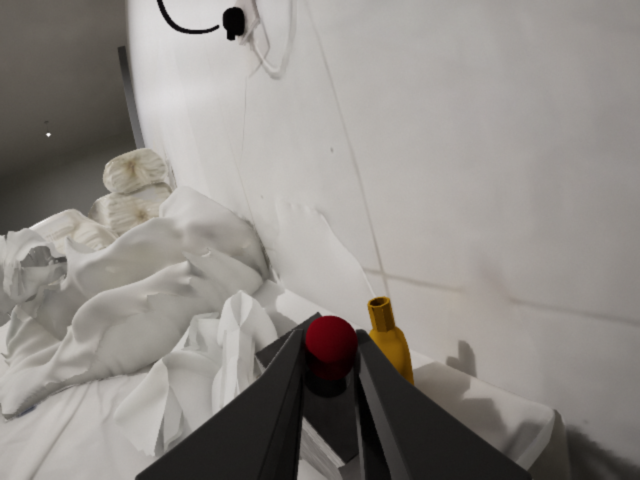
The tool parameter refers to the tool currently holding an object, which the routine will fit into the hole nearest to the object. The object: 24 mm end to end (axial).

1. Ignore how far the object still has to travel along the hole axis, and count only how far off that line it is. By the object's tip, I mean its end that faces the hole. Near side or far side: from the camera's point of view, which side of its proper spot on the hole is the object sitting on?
Far side
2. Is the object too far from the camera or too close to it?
Too far from the camera, by 1.3 mm.
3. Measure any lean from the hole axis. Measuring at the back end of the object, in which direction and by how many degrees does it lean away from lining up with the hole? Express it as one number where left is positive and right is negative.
-4°
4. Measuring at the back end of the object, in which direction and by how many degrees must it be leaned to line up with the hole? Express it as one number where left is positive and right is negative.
+4°
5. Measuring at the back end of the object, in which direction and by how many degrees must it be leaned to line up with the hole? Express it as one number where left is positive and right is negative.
+4°
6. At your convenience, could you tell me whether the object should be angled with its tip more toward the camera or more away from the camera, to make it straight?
Toward
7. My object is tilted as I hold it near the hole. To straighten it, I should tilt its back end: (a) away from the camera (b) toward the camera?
a
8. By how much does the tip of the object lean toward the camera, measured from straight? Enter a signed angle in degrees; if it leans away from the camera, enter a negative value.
-8°
